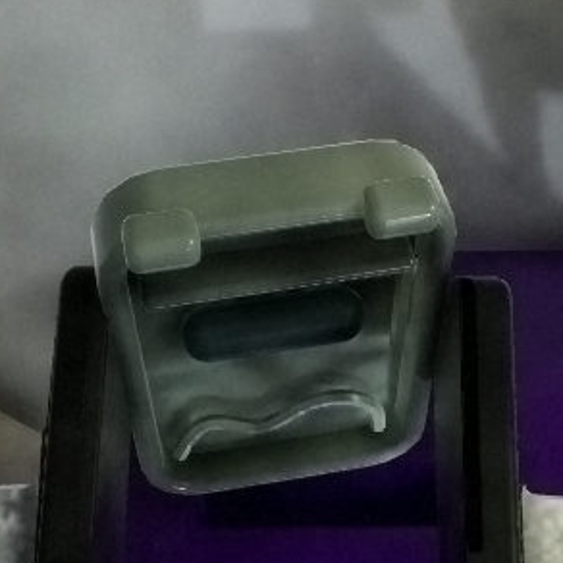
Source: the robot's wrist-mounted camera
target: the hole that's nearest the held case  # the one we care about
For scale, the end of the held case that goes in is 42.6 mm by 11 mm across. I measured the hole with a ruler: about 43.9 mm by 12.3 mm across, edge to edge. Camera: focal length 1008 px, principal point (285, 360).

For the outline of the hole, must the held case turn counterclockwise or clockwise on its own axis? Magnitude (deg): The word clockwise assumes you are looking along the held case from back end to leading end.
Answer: Clockwise, 11°
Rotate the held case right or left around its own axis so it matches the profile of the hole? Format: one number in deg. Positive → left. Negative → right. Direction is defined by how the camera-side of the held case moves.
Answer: 11
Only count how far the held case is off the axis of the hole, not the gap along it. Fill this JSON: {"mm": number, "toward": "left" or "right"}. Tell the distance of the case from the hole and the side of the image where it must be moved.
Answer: {"mm": 8, "toward": "right"}
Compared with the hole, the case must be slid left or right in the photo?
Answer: Right
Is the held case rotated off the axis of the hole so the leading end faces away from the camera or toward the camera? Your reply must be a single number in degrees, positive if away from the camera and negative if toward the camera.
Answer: 4
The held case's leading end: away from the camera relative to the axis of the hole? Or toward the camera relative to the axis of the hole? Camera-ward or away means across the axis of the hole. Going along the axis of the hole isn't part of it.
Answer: Away
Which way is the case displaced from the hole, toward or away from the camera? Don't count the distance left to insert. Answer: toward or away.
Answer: away
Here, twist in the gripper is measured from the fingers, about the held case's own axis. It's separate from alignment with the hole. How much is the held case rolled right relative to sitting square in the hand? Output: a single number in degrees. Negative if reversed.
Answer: 11
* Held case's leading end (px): (283, 454)
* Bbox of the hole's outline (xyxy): [196, 462, 475, 527]
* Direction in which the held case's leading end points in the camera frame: [0.01, 0.62, 0.78]
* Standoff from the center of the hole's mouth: 9 mm
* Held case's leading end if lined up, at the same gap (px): (336, 461)
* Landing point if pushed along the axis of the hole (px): (283, 486)
